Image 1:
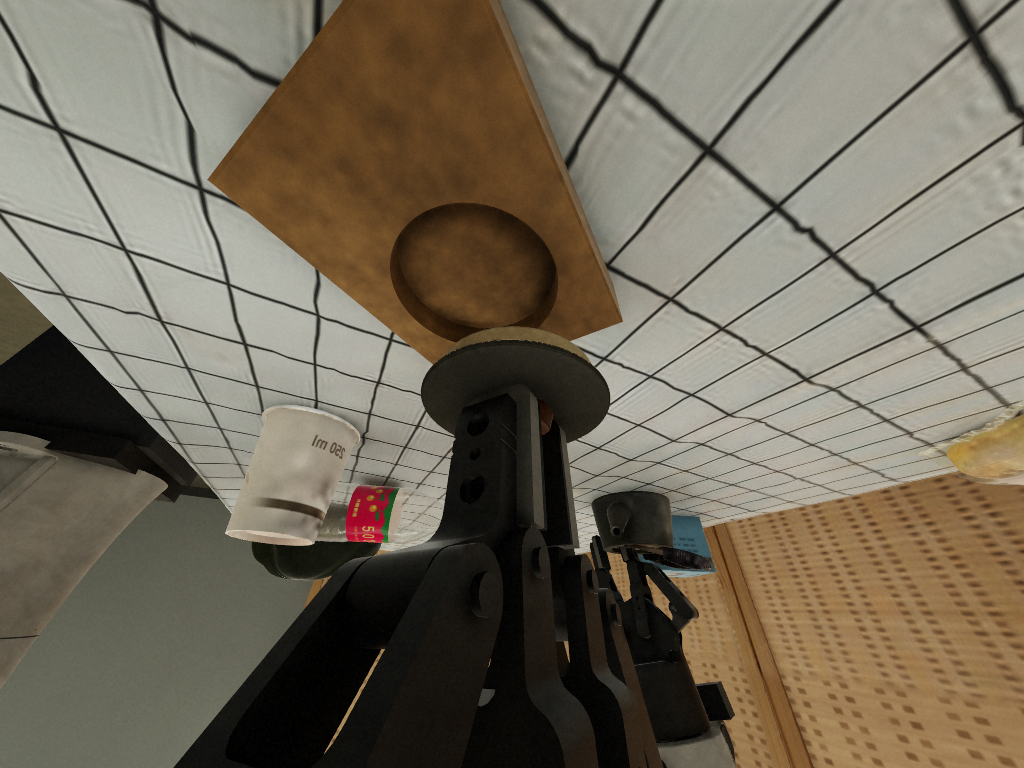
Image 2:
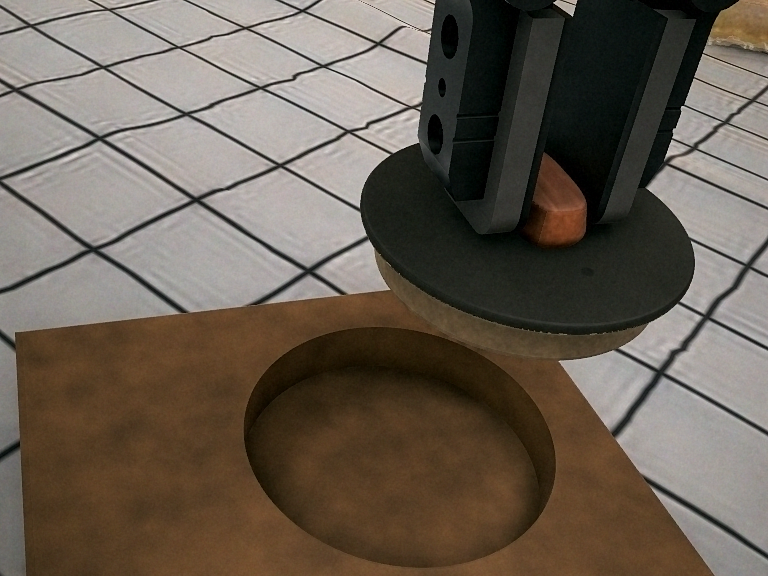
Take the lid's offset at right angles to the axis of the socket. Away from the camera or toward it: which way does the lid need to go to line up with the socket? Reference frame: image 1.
toward

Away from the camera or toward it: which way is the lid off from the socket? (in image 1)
away

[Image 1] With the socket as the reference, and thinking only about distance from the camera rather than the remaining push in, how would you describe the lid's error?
Further from the camera than the target

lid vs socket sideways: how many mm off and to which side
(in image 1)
17.5 mm, right

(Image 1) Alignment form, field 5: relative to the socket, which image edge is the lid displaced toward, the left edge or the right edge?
Right edge
